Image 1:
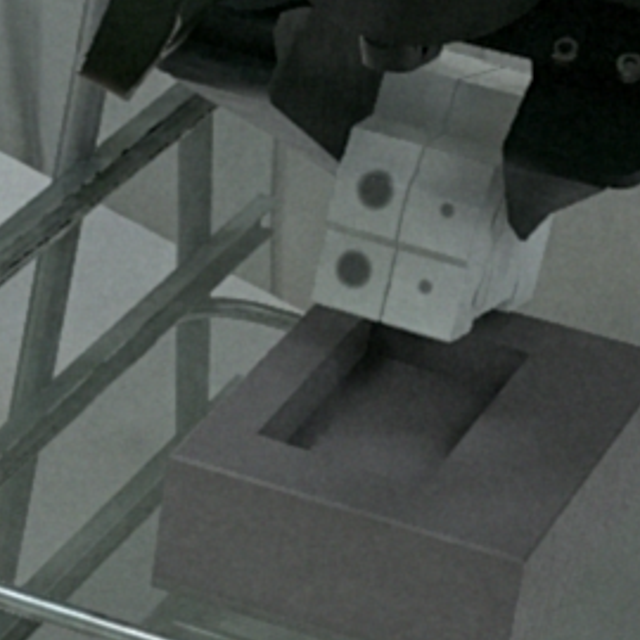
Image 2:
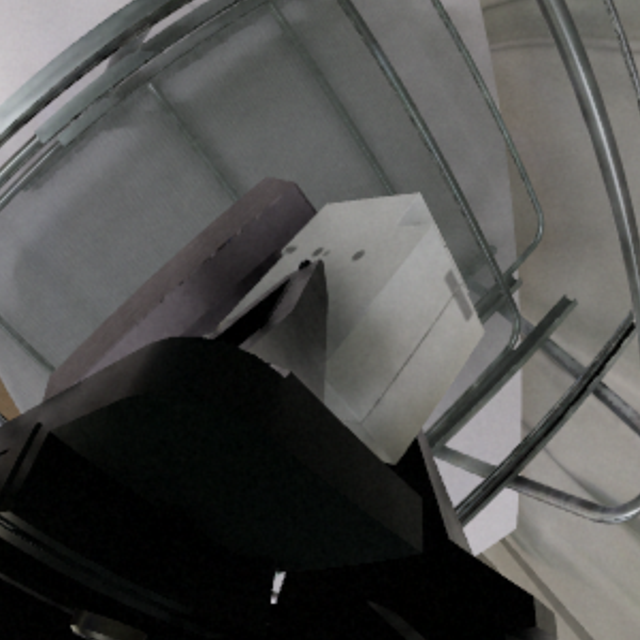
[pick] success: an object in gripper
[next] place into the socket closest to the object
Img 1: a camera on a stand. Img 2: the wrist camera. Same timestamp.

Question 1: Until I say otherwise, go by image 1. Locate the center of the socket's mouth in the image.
(397, 392)
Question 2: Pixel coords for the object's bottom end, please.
(423, 300)
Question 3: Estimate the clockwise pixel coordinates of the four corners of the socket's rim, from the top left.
(374, 304), (534, 349), (422, 488), (251, 437)
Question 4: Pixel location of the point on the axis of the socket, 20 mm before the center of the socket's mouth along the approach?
(411, 309)
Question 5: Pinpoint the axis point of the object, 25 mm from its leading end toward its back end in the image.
(449, 189)
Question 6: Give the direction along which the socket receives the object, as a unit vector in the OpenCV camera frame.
[-0.09, 0.85, 0.52]
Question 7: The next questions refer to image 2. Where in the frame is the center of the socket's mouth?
(223, 371)
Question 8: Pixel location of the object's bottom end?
(283, 324)
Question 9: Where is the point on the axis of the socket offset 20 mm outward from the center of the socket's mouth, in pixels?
(238, 402)
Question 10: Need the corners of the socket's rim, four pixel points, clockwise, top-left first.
(99, 411), (276, 249), (343, 331), (182, 475)
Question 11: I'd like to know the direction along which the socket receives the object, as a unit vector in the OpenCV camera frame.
[-0.41, -0.28, 0.87]
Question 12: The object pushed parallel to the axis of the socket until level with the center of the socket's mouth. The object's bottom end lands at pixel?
(272, 312)
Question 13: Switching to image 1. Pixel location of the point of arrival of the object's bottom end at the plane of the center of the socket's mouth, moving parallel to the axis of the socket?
(416, 344)
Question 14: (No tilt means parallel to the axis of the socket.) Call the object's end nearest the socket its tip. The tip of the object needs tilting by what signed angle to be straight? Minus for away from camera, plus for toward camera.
-13°
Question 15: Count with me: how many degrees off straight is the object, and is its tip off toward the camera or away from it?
13 degrees, toward the camera.
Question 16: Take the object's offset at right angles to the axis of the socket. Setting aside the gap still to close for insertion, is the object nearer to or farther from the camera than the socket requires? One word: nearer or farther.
farther
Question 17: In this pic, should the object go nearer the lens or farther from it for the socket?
Nearer
